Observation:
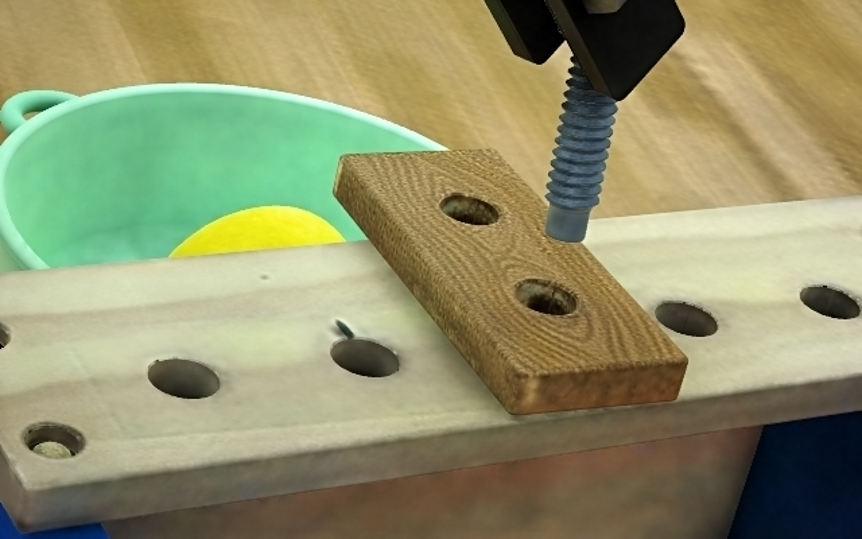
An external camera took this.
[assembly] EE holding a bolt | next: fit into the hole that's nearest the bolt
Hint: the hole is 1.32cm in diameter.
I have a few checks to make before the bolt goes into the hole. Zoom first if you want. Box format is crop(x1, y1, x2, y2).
crop(410, 0, 770, 360)
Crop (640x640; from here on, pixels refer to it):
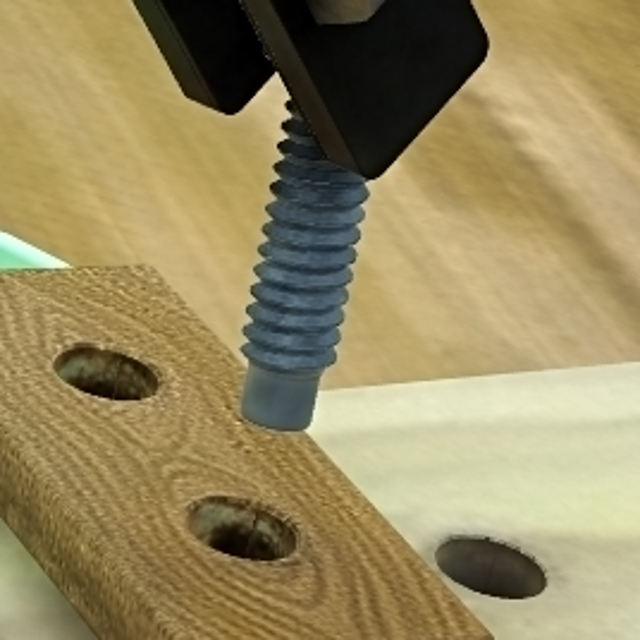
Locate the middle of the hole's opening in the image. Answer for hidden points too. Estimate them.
(242, 528)
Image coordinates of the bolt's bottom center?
(274, 420)
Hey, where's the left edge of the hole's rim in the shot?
(187, 513)
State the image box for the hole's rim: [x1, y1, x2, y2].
[186, 498, 298, 558]
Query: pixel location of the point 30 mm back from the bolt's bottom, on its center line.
(323, 169)
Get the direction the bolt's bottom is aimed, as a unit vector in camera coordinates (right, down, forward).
[-0.17, 0.93, 0.33]
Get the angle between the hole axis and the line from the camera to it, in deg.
61°
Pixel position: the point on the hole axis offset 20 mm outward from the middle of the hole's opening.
(282, 379)
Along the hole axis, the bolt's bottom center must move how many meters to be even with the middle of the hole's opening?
0.0155 m
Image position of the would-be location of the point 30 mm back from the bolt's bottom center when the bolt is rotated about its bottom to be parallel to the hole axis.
(336, 188)
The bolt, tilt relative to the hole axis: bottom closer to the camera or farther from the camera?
closer
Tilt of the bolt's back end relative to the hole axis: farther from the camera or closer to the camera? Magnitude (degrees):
farther, 10°
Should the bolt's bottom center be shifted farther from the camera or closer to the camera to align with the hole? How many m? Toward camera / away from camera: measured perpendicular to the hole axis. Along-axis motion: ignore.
farther, 0.0017 m
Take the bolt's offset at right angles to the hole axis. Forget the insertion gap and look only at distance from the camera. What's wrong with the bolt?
Too close to the camera.
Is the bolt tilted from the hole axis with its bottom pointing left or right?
right
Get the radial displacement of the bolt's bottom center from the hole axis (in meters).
0.0017 m
